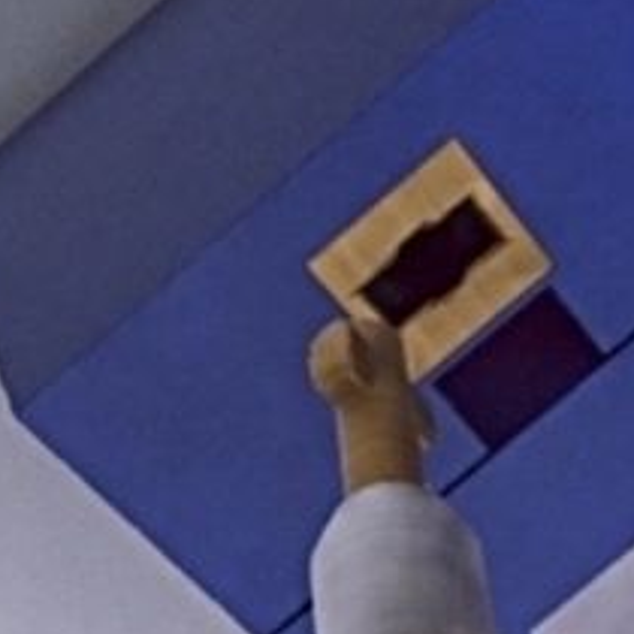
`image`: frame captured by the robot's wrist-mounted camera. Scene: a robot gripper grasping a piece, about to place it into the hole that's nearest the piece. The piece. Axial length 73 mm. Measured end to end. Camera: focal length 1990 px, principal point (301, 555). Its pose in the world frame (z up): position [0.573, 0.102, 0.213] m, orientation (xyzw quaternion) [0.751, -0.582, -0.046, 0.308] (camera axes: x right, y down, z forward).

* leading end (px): (364, 330)
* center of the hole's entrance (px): (433, 265)
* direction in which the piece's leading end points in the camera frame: [-0.05, -0.65, 0.76]
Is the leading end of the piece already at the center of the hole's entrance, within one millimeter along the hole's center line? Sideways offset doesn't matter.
no
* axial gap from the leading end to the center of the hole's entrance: 22.7 mm
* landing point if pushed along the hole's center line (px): (285, 223)
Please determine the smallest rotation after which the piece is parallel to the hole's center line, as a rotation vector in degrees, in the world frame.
[10, 12, 0]
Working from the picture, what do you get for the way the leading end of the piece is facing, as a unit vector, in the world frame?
[0.21, -0.17, -0.96]
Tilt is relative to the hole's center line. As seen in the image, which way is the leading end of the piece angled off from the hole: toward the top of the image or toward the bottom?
top
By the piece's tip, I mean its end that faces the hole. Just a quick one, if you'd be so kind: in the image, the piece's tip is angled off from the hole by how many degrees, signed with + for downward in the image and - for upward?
-8°
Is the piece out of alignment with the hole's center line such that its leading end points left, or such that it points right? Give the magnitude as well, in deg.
right, 14°
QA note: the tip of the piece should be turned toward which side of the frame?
Left
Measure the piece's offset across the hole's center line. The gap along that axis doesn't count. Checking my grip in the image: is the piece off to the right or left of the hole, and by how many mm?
Left, 14.4 mm
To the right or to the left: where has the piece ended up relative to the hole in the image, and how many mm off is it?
To the left, 14.4 mm
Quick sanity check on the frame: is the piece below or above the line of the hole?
Above
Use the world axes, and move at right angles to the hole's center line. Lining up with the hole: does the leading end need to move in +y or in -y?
-y
